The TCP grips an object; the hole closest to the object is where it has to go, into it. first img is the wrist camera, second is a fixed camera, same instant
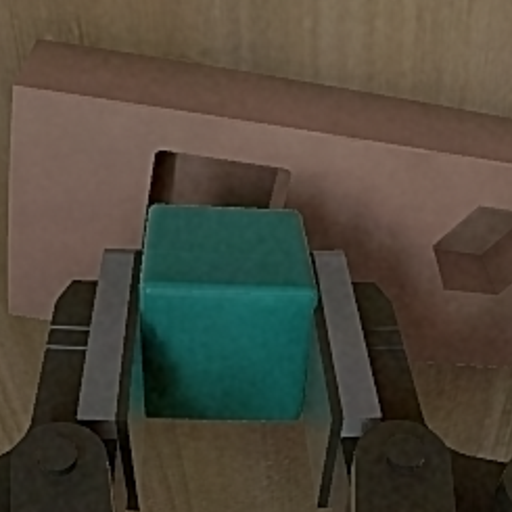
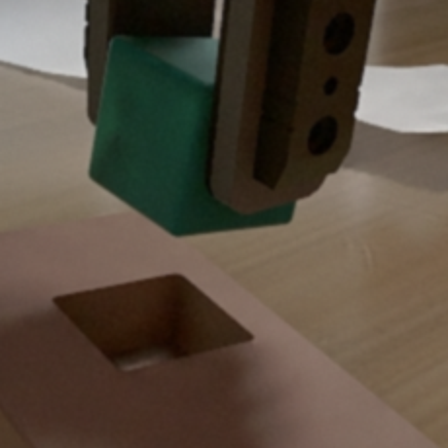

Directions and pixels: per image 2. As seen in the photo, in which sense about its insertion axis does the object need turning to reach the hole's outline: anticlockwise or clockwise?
clockwise

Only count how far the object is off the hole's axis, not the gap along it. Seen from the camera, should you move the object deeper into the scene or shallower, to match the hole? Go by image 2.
Shallower

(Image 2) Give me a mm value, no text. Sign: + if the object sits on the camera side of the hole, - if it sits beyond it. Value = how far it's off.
-1.9

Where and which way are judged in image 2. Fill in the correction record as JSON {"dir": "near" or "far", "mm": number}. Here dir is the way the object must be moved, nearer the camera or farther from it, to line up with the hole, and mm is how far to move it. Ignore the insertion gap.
{"dir": "near", "mm": 1.9}

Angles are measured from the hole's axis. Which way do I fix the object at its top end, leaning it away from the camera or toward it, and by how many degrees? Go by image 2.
Toward the camera, 4°

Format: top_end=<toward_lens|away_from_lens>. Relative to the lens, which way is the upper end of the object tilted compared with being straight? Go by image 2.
top_end=away_from_lens

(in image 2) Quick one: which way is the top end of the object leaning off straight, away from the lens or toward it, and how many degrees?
Away from the lens, 4°

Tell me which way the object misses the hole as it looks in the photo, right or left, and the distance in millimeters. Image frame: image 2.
Right, 4.6 millimeters

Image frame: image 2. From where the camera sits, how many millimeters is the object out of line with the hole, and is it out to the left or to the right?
4.6 mm, to the right

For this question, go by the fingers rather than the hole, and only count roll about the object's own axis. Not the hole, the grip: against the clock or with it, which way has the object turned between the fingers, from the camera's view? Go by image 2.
with

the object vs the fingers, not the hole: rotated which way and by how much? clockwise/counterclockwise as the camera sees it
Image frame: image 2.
clockwise, 2°

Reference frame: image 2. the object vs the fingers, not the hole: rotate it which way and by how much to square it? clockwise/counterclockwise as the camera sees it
counterclockwise, 2°

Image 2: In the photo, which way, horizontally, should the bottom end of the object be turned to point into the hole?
Right

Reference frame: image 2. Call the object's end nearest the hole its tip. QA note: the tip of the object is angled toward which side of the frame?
Left

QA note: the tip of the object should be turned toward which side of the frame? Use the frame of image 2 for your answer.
Right
